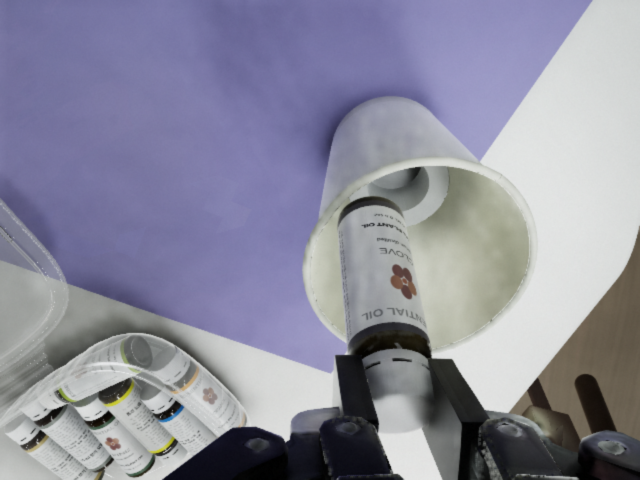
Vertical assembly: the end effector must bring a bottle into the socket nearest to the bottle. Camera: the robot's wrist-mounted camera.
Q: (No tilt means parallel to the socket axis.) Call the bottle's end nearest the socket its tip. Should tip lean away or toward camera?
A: away

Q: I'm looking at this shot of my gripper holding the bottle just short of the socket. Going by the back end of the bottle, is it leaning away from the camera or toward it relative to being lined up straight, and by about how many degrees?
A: Away from the camera, 11°

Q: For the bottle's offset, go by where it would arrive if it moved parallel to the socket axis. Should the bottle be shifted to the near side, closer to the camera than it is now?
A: No

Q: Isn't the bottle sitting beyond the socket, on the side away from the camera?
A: No

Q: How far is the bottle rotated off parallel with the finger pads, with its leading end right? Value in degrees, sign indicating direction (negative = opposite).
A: -1

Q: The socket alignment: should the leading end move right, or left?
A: Right

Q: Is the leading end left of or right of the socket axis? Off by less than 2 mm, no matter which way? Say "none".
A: Left
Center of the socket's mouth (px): [398, 185]
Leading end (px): [370, 219]
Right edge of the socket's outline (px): [429, 178]
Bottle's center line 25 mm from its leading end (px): [377, 270]
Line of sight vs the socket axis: 29°
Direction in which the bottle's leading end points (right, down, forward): [-0.04, -0.69, 0.72]
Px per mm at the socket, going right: 2.2
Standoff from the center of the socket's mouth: 56 mm
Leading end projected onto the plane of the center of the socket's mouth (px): [360, 152]
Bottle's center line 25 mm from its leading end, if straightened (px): [375, 259]
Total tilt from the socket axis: 11°
